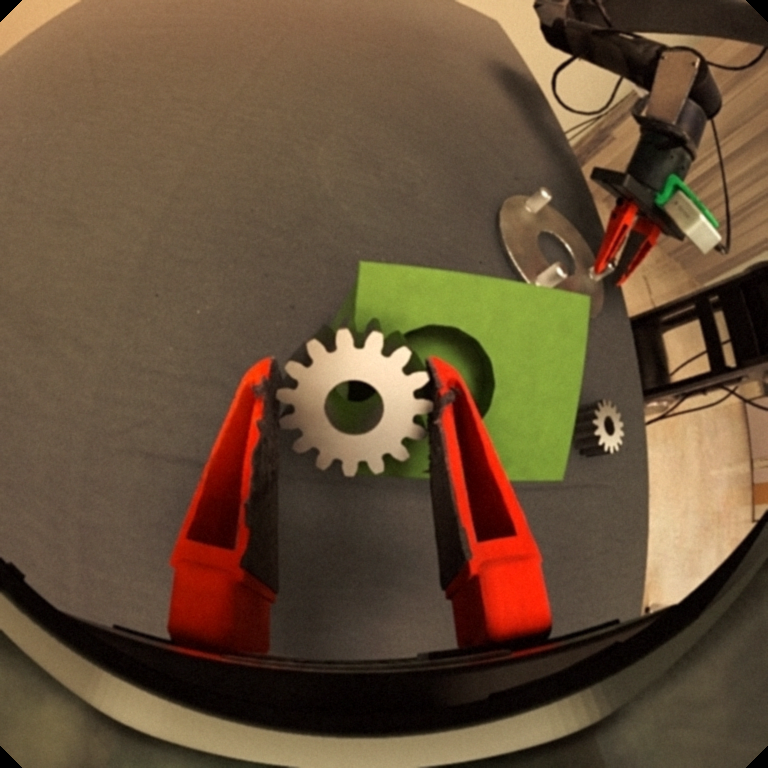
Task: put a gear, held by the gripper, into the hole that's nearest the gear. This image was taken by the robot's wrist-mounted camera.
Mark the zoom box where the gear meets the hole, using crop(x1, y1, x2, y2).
crop(190, 160, 640, 610)
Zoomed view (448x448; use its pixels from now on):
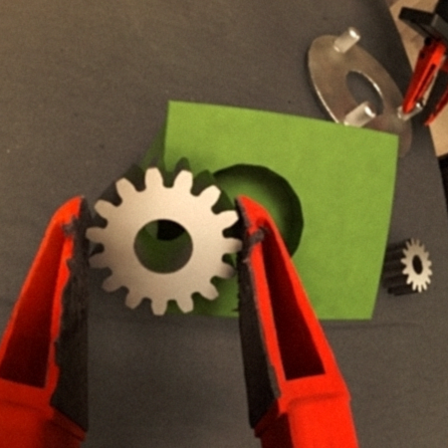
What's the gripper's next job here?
Swing the gear's tail end 9° toward the top of the picture, pivoting on its leading end. Shift the gear 28.3 mm right and 3.5 mm toward the bottom of the picture. Then push it straight in.
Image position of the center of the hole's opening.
(246, 224)
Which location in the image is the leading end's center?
(165, 219)
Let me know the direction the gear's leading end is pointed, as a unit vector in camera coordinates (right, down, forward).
[-0.04, -0.30, 0.95]
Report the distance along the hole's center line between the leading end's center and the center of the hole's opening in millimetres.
Unclear when looking along the axis: about 6 to 20 mm. A look from the side would help.
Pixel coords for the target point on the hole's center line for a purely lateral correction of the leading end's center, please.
(250, 229)
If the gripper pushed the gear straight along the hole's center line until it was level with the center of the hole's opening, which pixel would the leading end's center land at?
(166, 215)
